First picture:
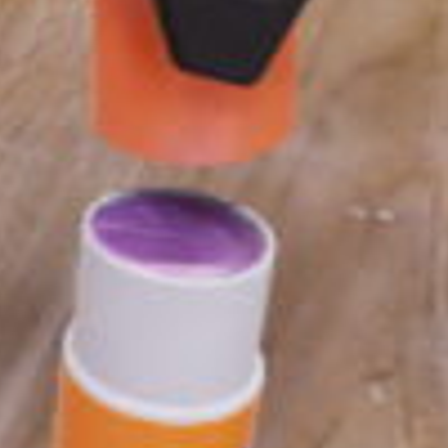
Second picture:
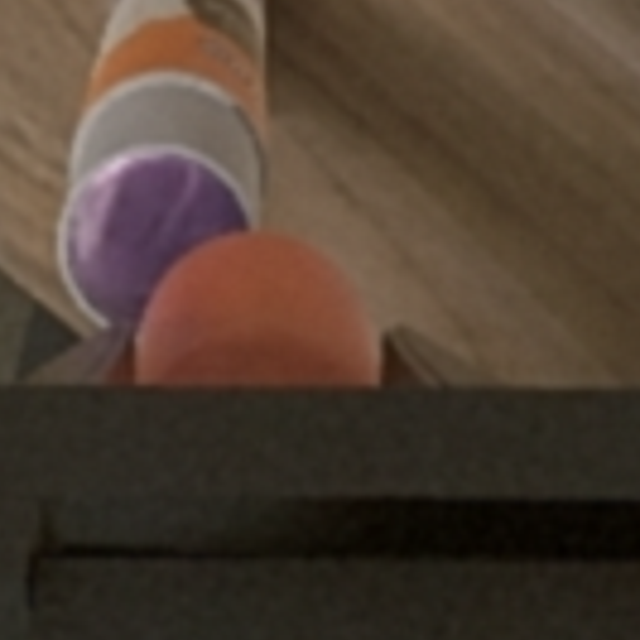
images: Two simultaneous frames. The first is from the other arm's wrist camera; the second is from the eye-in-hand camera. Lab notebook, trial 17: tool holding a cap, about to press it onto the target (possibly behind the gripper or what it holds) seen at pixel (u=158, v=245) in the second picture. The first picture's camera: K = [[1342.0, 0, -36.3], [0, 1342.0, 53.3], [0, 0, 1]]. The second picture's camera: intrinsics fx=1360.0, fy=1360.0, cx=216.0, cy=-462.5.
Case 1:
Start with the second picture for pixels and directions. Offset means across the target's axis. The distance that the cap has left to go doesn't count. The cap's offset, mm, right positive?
12.3 mm
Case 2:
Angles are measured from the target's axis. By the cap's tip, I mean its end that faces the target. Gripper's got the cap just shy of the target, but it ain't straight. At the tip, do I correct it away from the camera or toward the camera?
Toward
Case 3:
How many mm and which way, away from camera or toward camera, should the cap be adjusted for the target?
6.4 mm toward the camera.
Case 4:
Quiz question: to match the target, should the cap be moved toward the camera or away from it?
Toward it
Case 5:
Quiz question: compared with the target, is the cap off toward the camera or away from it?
Away from it
